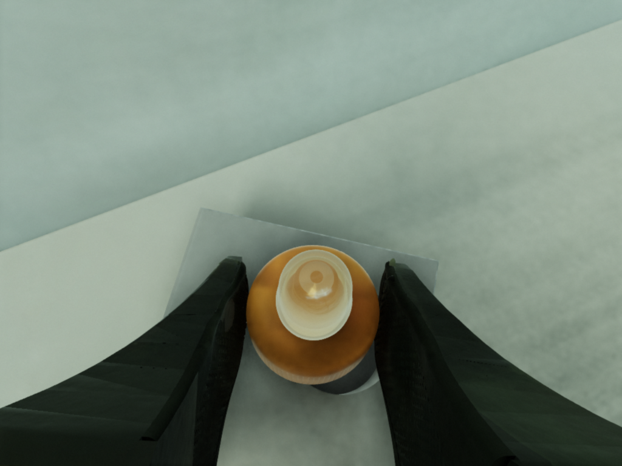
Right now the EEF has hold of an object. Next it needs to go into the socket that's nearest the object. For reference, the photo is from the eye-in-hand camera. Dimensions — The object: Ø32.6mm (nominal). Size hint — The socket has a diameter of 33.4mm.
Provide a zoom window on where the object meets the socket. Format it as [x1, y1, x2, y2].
[180, 196, 450, 466]
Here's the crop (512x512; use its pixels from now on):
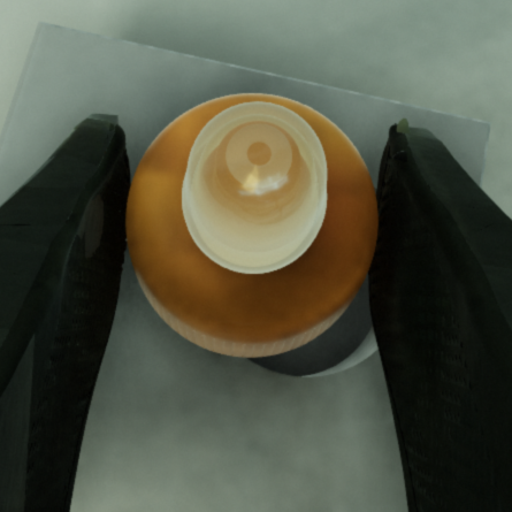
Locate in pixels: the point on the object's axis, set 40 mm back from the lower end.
[253, 158]
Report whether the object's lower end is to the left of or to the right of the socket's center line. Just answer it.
Left
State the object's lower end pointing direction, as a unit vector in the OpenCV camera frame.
[-0.01, 0.35, 0.94]
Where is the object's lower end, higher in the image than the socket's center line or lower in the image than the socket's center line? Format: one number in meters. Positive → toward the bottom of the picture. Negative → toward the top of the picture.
-0.0020
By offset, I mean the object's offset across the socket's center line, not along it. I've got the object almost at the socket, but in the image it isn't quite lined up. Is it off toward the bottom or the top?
top
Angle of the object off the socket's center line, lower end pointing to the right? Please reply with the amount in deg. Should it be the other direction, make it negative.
0.7
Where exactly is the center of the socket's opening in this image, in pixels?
[304, 263]
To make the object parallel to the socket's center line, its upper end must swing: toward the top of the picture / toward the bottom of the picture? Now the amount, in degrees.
Down, 1.3°
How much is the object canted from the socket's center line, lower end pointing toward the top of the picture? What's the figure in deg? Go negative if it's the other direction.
-1.3
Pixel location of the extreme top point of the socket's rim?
[302, 159]
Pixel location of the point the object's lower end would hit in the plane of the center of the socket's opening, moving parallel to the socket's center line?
[247, 250]
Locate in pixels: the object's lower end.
[250, 233]
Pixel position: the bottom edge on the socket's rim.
[307, 376]
